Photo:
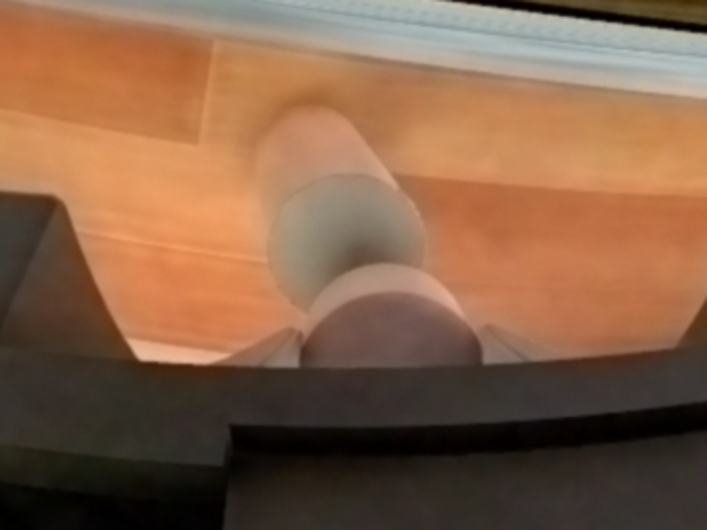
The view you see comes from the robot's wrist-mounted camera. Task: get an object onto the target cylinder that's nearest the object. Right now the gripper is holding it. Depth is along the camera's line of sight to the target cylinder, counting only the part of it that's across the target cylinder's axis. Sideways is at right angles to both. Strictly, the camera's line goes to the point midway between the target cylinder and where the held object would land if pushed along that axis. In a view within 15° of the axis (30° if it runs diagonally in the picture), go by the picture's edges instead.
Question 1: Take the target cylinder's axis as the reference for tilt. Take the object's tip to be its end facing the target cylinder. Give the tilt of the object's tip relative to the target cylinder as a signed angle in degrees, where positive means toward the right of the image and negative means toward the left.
+3°
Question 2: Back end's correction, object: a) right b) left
a
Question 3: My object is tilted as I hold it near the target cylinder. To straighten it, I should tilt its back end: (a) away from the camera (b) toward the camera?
a
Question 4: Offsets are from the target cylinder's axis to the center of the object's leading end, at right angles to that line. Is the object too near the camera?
No
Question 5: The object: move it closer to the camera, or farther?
Closer
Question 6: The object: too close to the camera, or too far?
Too far
